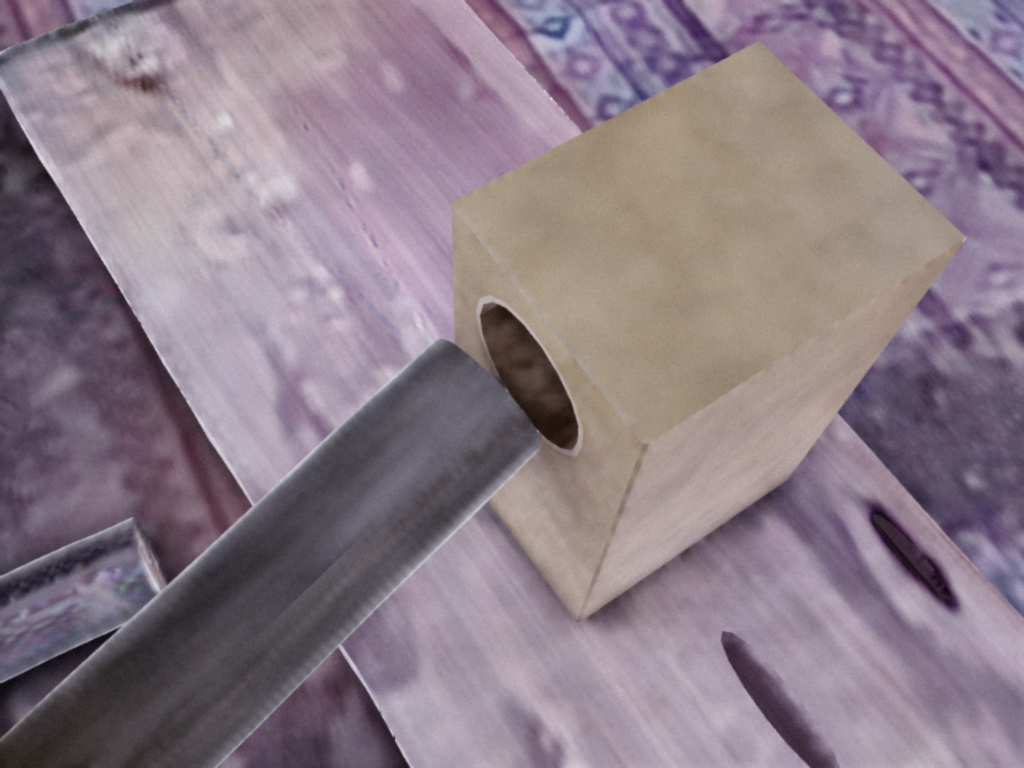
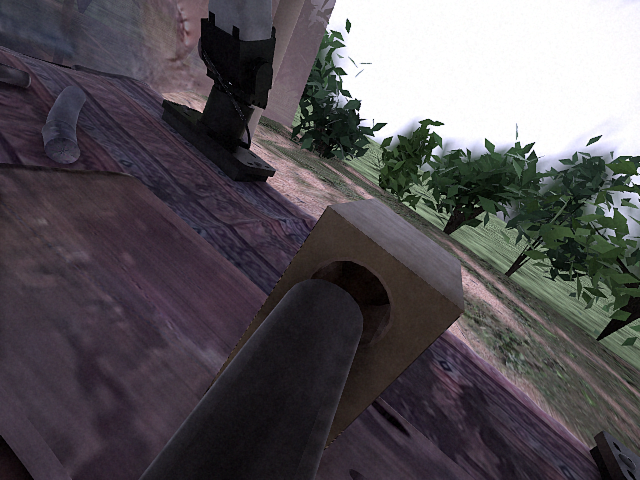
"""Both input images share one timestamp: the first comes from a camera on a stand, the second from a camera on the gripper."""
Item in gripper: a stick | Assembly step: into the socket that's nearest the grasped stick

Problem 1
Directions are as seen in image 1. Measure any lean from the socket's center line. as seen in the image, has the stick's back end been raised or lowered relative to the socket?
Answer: it's been lowered.
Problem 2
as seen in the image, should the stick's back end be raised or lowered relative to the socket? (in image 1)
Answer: it should be raised.
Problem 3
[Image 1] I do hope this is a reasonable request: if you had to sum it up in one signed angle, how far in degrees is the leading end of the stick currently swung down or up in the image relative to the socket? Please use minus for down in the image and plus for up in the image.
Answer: +13°
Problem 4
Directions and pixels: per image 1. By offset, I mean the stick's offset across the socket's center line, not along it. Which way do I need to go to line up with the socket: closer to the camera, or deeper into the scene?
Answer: Closer to the camera.
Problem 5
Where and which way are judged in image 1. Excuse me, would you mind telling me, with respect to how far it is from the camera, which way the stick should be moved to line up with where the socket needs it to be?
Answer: Nearer the camera
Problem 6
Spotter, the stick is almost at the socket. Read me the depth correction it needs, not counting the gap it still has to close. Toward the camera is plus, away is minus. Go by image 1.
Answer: +5.8 mm
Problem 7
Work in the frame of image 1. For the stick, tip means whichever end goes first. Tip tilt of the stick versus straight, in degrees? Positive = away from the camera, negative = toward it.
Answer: -3°
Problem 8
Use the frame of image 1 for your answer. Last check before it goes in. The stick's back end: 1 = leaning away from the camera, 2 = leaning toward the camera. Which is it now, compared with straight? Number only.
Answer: 1
